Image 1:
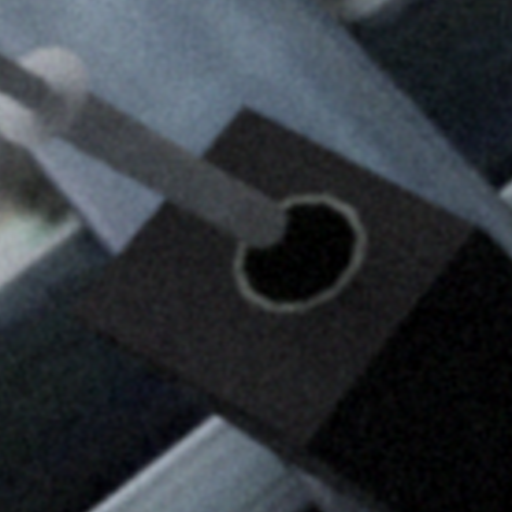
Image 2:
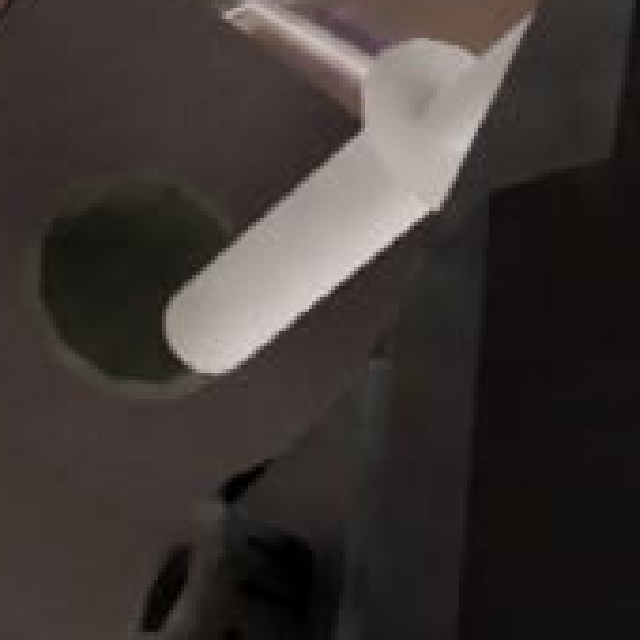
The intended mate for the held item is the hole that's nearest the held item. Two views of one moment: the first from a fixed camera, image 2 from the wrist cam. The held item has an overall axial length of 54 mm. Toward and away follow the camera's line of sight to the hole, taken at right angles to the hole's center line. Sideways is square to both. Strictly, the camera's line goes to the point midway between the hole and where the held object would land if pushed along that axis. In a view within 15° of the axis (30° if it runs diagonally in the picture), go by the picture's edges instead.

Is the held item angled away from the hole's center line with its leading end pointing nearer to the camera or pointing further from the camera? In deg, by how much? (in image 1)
1 degree nearer
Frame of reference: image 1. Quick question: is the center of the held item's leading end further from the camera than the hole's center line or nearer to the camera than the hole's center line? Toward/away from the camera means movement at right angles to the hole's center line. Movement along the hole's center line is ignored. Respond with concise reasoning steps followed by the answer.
Image 1: leading end at [265, 225], hole at [299, 252]
Image 2: leading end at [205, 330], hole at [141, 279]
Let g be the gap along the axis, d the offset away from image 1's camera, and s the offset downward in image 1
s ≈ 0.1 mm
In image 1 it looks 3.6 mm out along the axis: 0.71 g + 0.7 d = 3.6
In image 2 it looks 4.2 mm across the axis (down is positive): 1.0 d - 0.04 s = 4.2
Solving: g = 0.9 mm, d = 4.2 mm
Answer: Further
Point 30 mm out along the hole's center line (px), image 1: [61, 49]
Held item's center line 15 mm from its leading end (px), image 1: [134, 150]
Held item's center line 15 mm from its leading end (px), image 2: [348, 209]
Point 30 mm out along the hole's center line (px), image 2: [373, 65]
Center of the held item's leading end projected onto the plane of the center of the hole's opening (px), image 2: [200, 335]
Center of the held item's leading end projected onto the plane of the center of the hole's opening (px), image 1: [271, 230]
